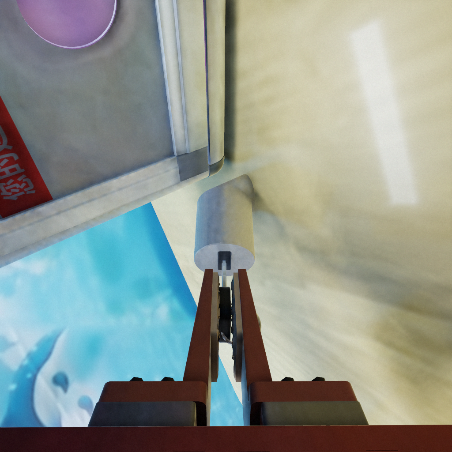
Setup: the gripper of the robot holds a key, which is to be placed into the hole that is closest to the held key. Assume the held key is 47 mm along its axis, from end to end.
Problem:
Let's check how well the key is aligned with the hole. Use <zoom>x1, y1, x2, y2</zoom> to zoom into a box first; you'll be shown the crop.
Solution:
<zoom>140, 220, 310, 390</zoom>
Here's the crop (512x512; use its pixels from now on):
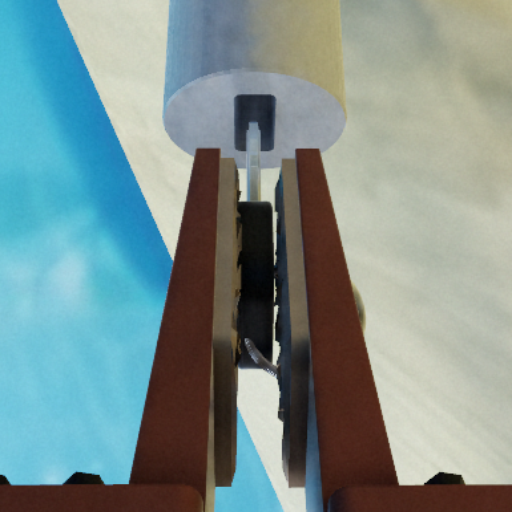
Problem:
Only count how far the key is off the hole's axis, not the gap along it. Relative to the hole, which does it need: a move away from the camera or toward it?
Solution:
away
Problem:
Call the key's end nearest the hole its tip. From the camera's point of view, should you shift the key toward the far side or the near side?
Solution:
The far side
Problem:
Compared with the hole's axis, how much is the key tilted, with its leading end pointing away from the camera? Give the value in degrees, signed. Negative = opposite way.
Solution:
18.6
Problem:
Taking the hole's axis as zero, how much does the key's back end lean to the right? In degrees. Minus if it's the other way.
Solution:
0.2
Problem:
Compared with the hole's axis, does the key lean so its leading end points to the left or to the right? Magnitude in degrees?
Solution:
Left, 0.2°
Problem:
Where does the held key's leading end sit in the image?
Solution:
[253, 123]
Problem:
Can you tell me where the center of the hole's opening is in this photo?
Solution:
[254, 123]
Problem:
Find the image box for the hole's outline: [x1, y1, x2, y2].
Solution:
[233, 94, 276, 151]
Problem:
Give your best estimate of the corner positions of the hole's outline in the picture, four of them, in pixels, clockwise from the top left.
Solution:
[233, 94], [276, 94], [274, 151], [234, 151]
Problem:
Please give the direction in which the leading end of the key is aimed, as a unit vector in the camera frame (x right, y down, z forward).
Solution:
[-0.01, -0.55, 0.83]
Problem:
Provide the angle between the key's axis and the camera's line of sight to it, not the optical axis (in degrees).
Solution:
39.1°
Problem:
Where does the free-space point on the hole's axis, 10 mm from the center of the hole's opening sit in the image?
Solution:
[254, 176]
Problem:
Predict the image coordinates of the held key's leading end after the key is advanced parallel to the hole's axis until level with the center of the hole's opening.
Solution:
[253, 121]
